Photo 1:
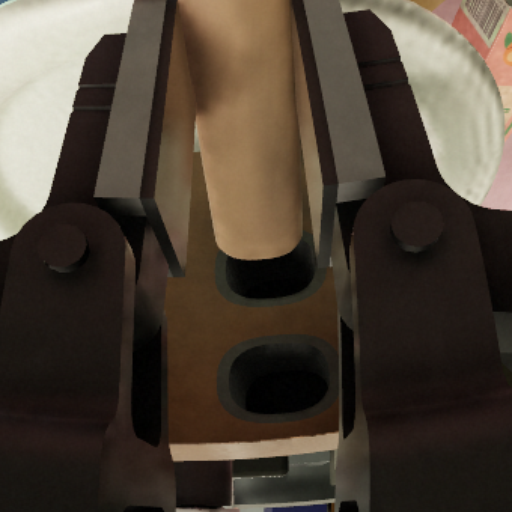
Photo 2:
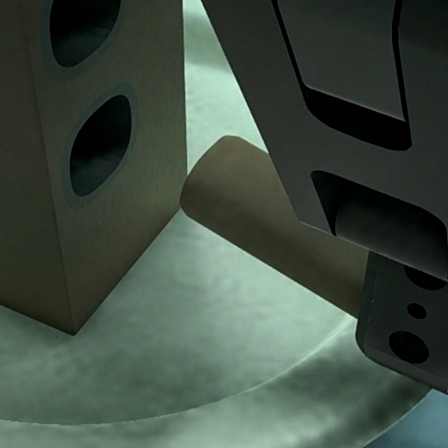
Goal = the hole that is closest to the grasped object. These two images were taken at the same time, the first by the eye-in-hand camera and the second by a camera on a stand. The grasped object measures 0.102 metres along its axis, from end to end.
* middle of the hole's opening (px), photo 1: (270, 266)
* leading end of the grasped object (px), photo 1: (259, 236)
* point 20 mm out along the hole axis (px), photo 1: (261, 231)
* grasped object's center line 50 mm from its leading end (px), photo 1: (239, 41)
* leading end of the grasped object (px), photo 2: (204, 170)
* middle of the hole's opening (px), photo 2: (101, 145)
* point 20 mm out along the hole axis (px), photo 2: (193, 178)
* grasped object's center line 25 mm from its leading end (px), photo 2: (321, 240)
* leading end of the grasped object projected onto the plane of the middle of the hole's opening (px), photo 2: (101, 135)
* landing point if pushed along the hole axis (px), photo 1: (269, 275)
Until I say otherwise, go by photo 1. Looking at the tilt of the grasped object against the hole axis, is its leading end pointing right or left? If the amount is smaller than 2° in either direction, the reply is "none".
left
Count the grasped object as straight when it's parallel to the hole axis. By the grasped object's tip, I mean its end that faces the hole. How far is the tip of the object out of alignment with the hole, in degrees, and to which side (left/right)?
5.3 degrees, left
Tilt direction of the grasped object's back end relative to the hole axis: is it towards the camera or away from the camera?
away
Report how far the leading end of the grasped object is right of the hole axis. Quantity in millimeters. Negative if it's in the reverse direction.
-0.7
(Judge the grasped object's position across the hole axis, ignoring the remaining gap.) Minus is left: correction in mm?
0.7 mm
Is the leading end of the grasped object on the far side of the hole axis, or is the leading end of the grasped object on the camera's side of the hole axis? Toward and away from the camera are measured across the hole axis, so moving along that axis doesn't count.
camera's side
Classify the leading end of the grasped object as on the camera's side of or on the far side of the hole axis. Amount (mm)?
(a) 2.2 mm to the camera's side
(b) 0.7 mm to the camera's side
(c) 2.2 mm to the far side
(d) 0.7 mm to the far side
a
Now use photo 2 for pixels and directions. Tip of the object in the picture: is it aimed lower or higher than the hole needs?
higher
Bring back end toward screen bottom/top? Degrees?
Toward screen top, 10.9°
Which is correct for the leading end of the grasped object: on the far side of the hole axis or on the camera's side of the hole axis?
camera's side
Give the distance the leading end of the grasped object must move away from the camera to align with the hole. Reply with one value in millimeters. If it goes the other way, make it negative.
1.3
